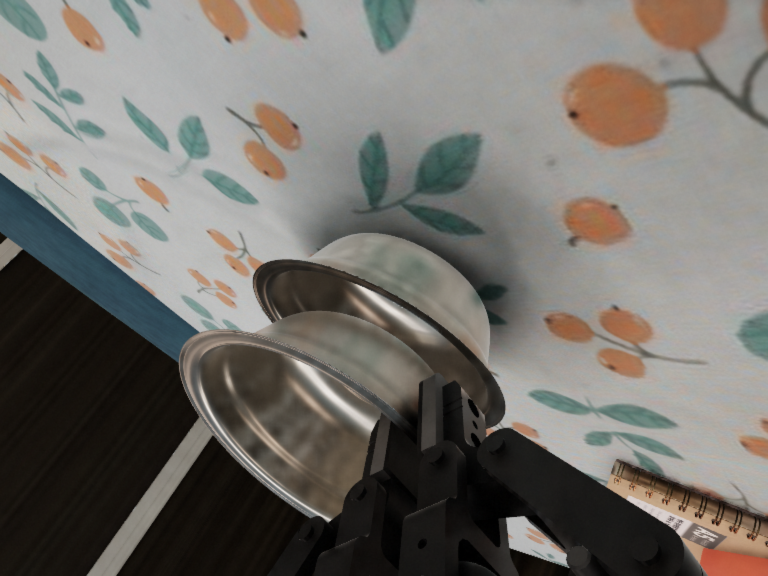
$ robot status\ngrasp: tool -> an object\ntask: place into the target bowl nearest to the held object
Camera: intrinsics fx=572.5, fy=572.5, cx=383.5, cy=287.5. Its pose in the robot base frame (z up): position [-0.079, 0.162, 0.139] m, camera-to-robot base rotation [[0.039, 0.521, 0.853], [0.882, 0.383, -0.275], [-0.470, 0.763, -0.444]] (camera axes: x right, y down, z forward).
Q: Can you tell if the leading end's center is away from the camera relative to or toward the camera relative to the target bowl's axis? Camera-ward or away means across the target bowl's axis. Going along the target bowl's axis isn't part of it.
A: toward

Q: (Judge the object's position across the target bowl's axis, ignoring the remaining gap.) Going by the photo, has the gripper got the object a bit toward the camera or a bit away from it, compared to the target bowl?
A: A bit toward the camera, 15.0 mm.

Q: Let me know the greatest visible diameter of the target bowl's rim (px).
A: 255 px

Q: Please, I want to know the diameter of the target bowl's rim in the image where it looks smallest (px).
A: 90 px

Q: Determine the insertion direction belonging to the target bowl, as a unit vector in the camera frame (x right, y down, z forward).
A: [0.47, -0.76, 0.44]

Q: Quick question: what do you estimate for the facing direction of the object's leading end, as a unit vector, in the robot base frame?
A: [0.23, 0.01, -0.97]

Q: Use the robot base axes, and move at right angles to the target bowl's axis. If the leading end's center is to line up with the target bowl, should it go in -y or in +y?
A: -y

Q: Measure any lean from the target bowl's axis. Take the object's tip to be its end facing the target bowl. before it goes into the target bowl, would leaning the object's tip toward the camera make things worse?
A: no

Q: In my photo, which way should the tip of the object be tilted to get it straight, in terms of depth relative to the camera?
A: Toward the camera

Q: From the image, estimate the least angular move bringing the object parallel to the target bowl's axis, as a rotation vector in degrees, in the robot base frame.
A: [0, 13, 0]

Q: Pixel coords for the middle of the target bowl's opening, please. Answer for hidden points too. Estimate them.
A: (372, 353)

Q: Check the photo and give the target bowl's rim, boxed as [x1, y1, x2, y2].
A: [265, 271, 489, 422]

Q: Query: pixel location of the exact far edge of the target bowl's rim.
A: (354, 385)

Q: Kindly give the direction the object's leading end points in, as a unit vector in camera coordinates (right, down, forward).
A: [0.47, -0.62, 0.63]

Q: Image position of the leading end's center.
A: (370, 374)

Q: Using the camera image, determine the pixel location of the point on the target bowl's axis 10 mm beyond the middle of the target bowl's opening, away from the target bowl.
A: (362, 371)

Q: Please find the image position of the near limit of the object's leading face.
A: (396, 335)

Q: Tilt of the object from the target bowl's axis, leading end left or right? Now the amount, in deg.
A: right, 4°

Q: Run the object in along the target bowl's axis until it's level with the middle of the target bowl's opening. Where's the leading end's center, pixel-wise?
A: (386, 348)

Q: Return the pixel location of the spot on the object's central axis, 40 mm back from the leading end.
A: (321, 447)

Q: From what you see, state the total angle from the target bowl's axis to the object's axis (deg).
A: 13°
